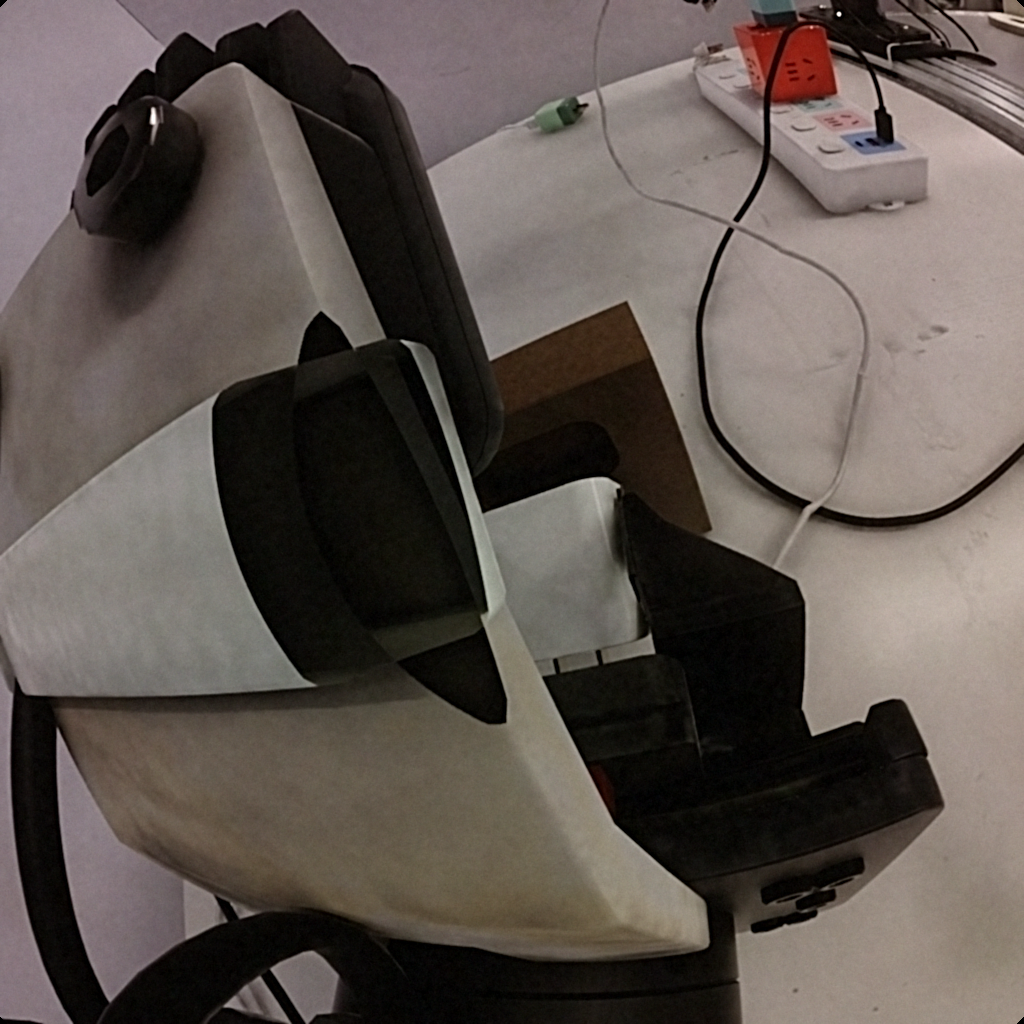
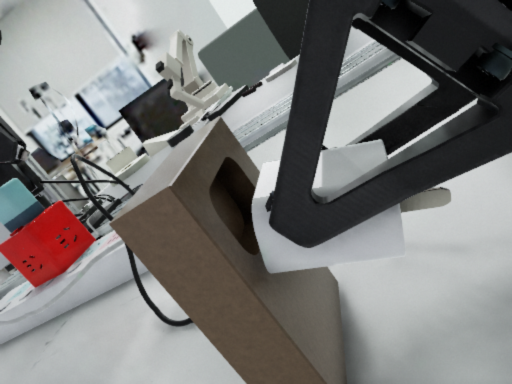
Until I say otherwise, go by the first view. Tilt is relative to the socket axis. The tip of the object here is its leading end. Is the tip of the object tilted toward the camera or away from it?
toward
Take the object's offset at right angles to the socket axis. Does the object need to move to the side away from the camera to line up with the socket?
No
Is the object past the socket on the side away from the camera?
Yes
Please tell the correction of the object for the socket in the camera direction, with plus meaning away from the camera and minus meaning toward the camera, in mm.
-8 mm
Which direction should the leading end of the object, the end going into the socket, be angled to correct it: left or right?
right
